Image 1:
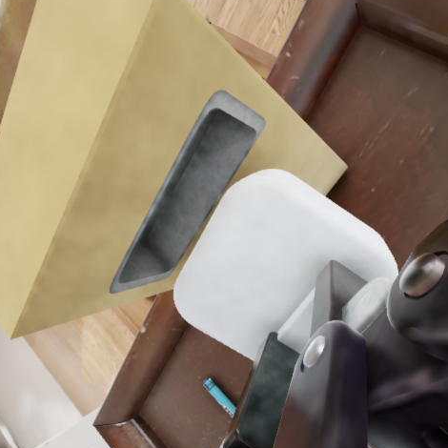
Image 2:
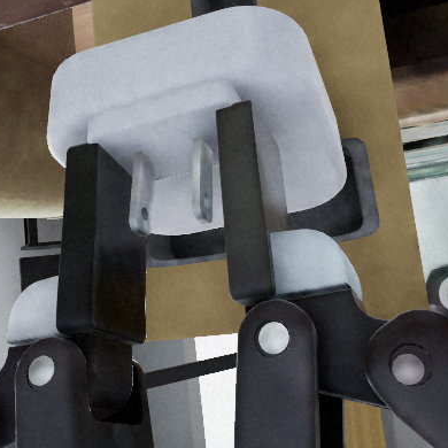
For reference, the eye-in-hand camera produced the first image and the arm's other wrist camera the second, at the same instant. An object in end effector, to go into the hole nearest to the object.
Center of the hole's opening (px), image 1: (185, 207)
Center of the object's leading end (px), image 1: (208, 231)
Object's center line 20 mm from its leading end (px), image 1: (258, 264)
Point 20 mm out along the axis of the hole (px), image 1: (226, 247)
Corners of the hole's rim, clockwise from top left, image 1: (211, 102), (258, 131), (170, 272), (110, 286)
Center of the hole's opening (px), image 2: (247, 205)
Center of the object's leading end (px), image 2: (244, 190)
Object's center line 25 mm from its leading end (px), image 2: (211, 148)
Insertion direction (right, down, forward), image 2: [0.25, 0.12, 0.96]
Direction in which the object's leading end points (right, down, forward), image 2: [0.32, 0.43, 0.84]
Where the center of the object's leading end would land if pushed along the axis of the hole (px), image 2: (252, 193)
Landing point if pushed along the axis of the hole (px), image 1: (189, 212)
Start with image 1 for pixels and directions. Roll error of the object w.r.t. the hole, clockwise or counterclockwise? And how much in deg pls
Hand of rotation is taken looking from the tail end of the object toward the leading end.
2.5 deg counterclockwise
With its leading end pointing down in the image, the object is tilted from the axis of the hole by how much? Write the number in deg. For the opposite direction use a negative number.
10.7
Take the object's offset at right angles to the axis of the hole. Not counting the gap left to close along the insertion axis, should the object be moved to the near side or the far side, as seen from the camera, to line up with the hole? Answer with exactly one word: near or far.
near
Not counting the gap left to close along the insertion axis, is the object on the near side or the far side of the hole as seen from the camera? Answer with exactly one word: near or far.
far
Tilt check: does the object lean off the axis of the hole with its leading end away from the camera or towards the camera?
Towards
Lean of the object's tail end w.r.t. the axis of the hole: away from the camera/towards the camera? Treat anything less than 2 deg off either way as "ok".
Away
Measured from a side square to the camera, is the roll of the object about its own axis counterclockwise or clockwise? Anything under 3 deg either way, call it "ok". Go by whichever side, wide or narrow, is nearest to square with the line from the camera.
Counterclockwise
